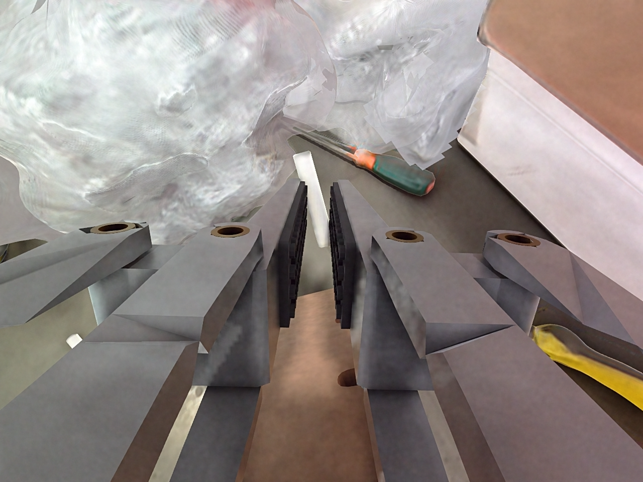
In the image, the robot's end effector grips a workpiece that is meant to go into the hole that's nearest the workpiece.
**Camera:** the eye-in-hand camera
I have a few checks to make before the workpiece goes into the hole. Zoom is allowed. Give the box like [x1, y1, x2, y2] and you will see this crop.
[220, 120, 460, 360]
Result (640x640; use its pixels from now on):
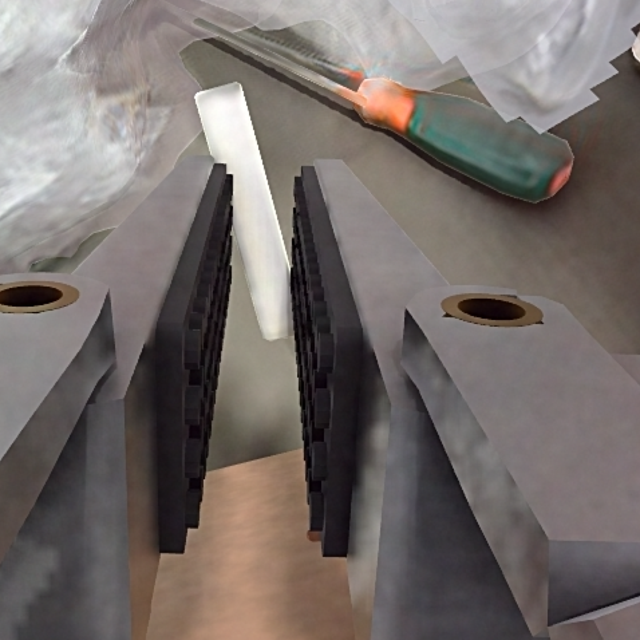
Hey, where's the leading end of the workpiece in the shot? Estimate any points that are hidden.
(284,333)
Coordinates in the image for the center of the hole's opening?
(336,528)
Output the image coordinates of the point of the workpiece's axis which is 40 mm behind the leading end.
(217,90)
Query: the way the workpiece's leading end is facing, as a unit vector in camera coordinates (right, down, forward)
[0.26, 0.93, 0.26]
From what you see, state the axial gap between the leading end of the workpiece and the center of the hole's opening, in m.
0.035 m
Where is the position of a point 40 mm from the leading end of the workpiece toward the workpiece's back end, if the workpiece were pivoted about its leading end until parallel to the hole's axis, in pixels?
(222,93)
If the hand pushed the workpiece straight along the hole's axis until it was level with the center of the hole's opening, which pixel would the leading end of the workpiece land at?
(337,536)
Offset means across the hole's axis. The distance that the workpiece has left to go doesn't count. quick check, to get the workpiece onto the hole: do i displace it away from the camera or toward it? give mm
away from the camera, 4 mm
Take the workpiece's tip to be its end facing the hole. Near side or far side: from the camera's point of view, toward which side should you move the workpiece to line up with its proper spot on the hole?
Far side
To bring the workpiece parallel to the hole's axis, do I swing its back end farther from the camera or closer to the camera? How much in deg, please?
Farther, 10°
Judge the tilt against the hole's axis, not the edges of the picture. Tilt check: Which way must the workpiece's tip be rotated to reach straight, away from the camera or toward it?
The tip must be rotated 10° toward the camera.
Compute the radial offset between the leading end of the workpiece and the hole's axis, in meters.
0.004 m
